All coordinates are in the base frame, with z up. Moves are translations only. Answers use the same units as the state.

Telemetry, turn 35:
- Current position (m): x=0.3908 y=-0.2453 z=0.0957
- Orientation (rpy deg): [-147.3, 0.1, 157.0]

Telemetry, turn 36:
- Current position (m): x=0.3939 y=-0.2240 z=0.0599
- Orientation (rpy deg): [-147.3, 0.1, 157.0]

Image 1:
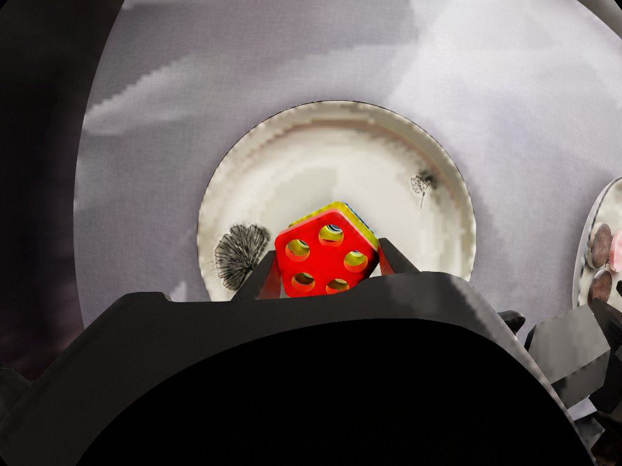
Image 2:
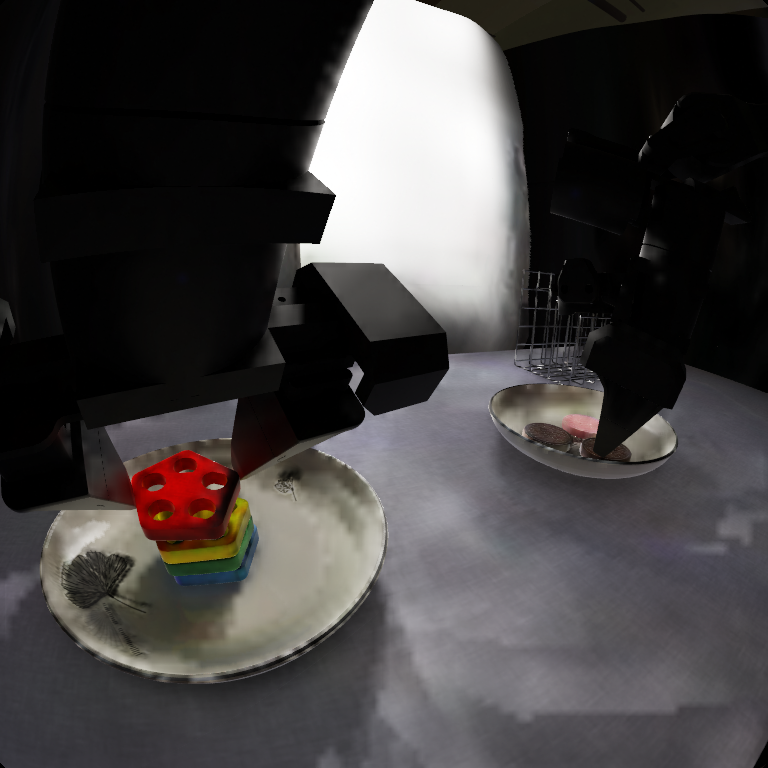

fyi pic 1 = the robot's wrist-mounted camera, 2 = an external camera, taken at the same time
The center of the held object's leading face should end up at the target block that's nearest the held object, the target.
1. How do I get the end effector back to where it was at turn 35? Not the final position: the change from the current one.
x=-0.0031 y=-0.0213 z=0.0358
